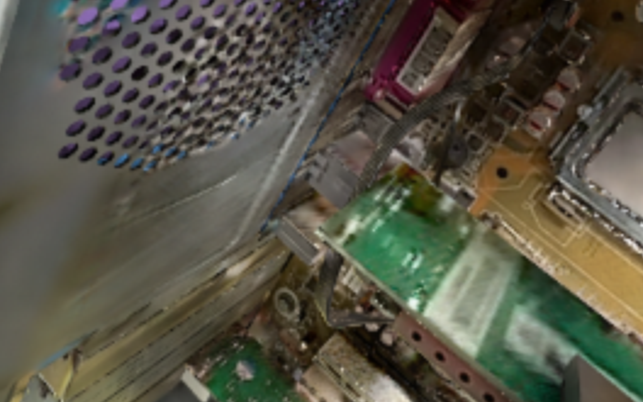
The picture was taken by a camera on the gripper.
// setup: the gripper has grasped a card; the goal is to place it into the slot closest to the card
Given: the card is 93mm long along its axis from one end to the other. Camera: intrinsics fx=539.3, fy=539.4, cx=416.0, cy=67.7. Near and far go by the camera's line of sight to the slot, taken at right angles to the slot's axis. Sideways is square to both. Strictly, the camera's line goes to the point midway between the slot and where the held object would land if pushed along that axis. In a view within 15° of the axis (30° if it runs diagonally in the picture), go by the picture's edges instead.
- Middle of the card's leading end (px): (358, 201)
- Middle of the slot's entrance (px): (193, 71)
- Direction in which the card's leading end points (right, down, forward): [-0.79, -0.57, 0.22]
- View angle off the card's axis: 80.7°
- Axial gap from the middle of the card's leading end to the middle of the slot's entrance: 62 mm
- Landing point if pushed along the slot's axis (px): (197, 62)
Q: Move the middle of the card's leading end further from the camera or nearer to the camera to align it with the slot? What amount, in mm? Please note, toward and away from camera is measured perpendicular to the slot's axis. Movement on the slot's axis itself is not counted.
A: Further, 2 mm
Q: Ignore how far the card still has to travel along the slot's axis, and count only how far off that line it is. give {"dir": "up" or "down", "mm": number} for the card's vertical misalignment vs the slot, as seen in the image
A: {"dir": "up", "mm": 3}
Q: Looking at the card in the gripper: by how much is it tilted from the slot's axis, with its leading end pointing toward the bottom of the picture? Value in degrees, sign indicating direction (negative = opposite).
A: 1.3
